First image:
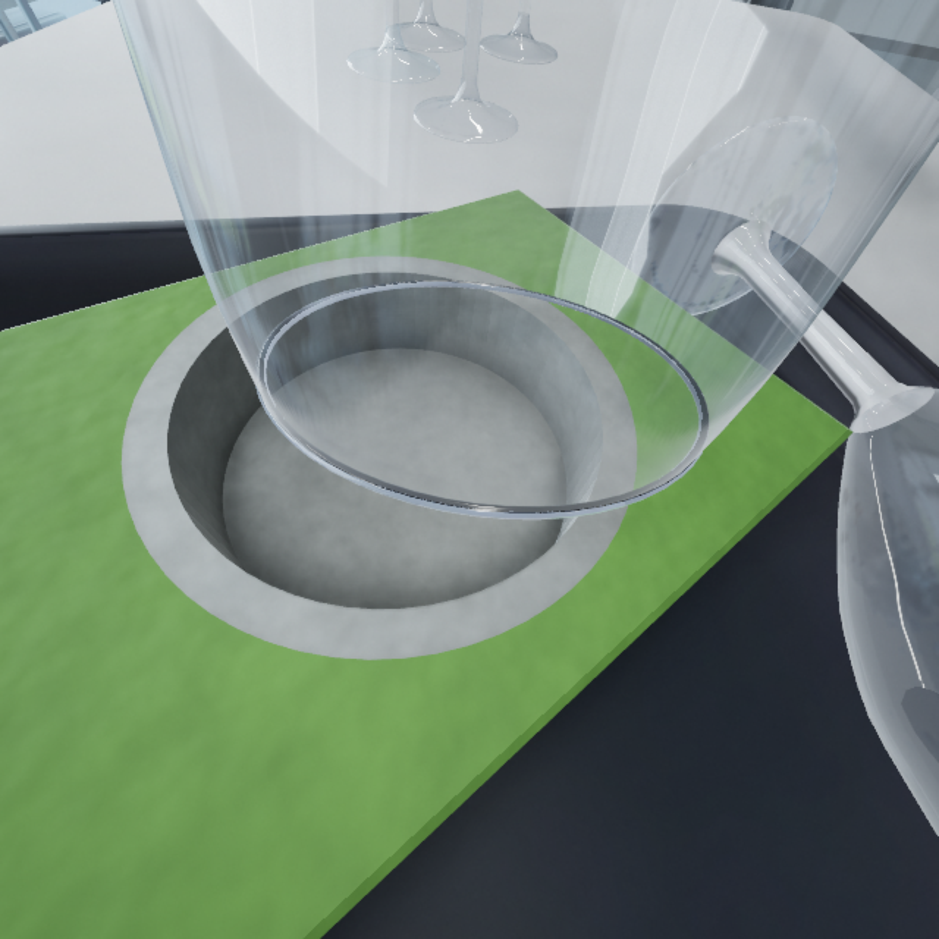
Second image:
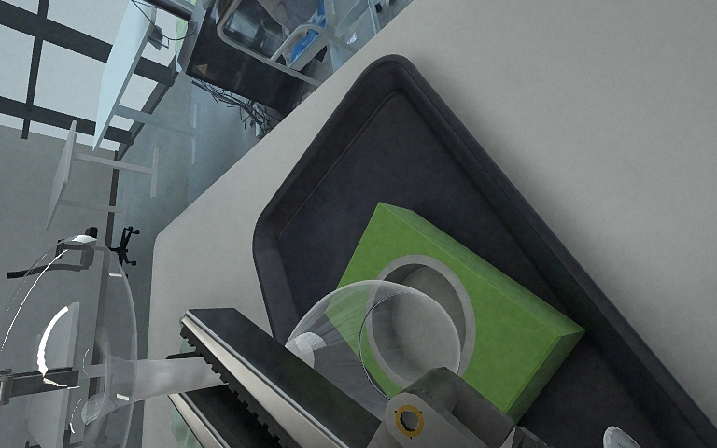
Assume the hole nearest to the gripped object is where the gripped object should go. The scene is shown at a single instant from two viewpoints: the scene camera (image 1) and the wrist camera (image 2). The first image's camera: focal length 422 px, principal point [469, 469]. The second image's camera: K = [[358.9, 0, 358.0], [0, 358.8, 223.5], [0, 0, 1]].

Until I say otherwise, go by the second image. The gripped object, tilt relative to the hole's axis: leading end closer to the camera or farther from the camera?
Farther
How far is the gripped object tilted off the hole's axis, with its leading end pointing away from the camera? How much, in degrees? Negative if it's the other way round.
15.6
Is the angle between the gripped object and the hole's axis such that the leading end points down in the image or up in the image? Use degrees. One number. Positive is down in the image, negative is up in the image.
1.5
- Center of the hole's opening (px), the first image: [399, 397]
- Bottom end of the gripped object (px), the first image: [487, 362]
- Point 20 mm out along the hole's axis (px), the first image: [394, 308]
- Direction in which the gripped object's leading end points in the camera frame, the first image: [-0.10, 0.74, 0.67]
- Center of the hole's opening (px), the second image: [413, 321]
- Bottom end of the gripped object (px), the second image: [406, 346]
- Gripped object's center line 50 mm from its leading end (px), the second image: [369, 351]
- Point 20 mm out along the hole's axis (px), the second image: [394, 323]
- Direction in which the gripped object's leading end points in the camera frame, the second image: [0.51, 0.23, 0.83]
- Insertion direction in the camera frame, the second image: [0.72, 0.14, 0.68]
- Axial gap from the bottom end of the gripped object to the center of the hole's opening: 12 mm
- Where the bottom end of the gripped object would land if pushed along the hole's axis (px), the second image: [417, 344]
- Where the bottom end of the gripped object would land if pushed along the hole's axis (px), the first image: [478, 408]
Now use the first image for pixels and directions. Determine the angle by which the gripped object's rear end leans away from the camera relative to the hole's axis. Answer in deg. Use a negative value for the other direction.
15.6
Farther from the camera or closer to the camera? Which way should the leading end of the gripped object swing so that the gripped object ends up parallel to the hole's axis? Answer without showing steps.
Farther
